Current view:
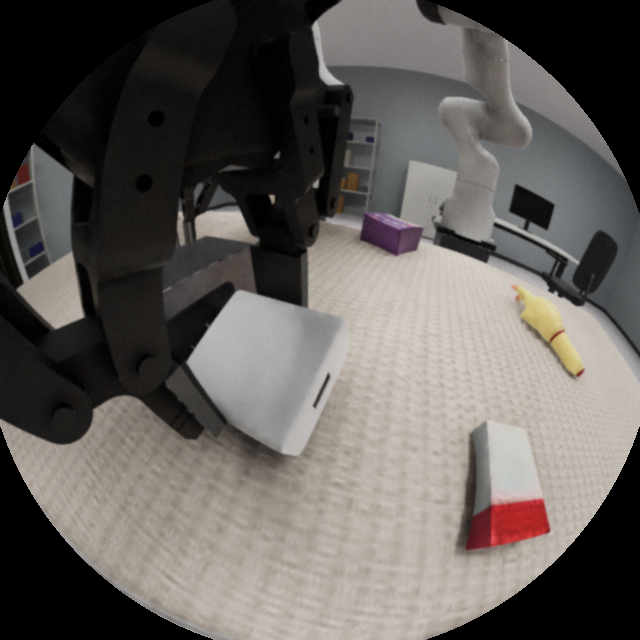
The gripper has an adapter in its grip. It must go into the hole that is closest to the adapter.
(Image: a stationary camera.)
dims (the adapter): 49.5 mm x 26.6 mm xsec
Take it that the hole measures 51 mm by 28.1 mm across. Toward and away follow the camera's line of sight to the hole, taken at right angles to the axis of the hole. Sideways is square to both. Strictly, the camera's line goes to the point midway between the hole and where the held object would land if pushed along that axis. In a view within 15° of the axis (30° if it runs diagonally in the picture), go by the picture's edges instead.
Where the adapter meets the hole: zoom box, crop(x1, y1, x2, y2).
crop(40, 180, 370, 510)
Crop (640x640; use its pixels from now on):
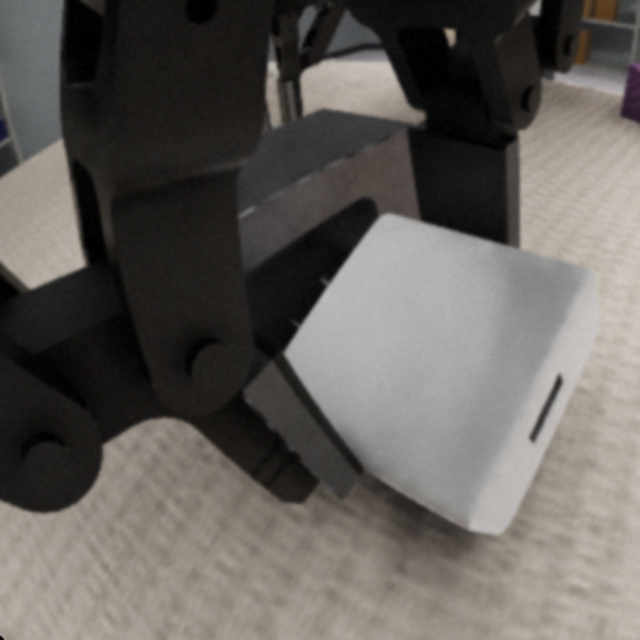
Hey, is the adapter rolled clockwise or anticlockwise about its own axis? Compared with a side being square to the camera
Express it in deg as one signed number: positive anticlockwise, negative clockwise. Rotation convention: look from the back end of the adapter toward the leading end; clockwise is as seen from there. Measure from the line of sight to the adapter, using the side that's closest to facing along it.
-13
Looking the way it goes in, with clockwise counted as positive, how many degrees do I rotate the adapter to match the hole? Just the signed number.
+22
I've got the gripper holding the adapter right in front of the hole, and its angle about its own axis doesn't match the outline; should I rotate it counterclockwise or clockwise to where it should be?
Rotate it 22° clockwise.
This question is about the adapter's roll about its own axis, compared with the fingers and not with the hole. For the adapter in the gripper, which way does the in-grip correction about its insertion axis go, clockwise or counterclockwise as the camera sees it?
clockwise
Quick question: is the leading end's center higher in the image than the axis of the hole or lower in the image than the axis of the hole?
lower
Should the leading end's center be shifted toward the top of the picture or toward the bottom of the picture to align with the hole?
up
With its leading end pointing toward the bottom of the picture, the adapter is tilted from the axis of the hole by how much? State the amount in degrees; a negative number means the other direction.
1
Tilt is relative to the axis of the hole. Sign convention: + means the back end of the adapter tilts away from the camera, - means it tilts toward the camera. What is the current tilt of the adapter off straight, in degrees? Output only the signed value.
-4
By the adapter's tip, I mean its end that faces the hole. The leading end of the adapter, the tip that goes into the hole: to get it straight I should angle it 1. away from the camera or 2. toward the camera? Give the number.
2
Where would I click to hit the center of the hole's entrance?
[314, 283]
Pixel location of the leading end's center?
[309, 299]
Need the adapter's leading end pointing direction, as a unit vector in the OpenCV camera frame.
[-0.90, -0.26, 0.35]
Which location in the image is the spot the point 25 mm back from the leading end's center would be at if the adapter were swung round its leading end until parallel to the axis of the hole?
[382, 339]
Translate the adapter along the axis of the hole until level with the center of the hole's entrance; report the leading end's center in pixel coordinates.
[308, 299]
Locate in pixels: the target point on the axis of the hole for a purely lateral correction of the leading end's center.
[316, 283]
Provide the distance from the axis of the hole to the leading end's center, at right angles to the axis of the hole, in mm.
4.3 mm
